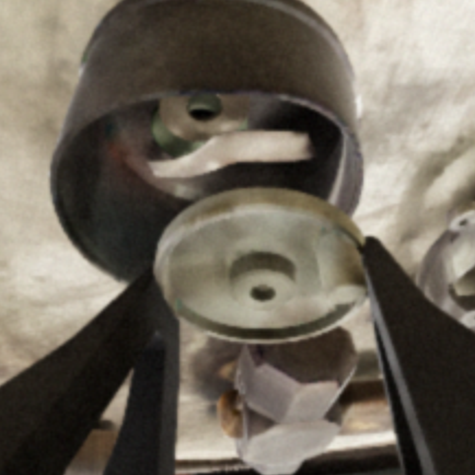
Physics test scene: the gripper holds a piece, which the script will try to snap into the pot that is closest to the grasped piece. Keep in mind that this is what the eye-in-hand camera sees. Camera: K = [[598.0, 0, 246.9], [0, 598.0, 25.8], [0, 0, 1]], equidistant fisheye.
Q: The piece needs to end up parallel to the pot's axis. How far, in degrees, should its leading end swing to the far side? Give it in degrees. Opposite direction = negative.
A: -5
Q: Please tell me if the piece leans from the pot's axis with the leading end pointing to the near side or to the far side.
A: Far side
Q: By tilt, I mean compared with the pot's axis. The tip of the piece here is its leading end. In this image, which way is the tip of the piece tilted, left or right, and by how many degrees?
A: Right, 10 degrees
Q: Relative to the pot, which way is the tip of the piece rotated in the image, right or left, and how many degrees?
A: Right, 10 degrees
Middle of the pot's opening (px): (207, 215)
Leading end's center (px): (262, 264)
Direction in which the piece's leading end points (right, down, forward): [0.04, -0.43, 0.90]
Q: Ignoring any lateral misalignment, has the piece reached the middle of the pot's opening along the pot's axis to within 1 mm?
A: No
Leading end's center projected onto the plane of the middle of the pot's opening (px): (251, 209)
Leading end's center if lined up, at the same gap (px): (214, 271)
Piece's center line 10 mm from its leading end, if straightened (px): (270, 303)
